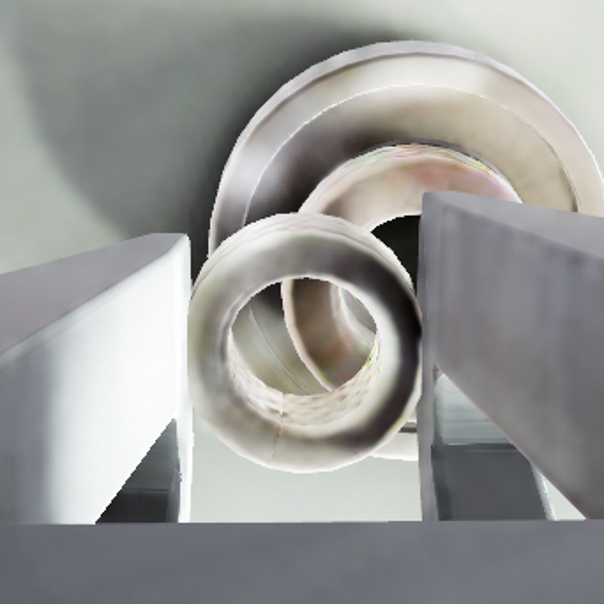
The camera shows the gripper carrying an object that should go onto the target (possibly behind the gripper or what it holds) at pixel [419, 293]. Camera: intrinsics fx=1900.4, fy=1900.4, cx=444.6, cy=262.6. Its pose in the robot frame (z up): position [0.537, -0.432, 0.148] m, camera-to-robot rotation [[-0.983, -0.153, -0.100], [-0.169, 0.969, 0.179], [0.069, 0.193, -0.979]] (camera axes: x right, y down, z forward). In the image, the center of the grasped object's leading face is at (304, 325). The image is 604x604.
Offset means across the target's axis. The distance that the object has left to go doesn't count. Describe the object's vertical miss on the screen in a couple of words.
Too far down
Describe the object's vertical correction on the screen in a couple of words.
Move it up
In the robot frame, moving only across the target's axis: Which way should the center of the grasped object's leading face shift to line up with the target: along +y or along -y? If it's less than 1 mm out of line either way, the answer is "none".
-y
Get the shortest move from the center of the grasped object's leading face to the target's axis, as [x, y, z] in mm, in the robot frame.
[-7.6, -3.0, 0.0]
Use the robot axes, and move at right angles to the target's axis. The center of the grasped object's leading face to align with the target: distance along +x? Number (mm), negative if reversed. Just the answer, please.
-7.6
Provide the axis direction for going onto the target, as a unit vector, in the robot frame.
[0.00, 0.00, -1.00]
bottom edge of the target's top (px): (419, 426)
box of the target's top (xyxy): [282, 159, 554, 424]
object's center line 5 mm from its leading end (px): (304, 342)
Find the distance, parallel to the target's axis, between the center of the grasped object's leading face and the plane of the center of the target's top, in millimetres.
Can't tell exactly from nearly end-on: probably 0 to 14 mm. A side view would settle it.
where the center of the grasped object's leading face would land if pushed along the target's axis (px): (304, 319)
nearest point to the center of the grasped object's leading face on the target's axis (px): (420, 299)
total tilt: 1 degree
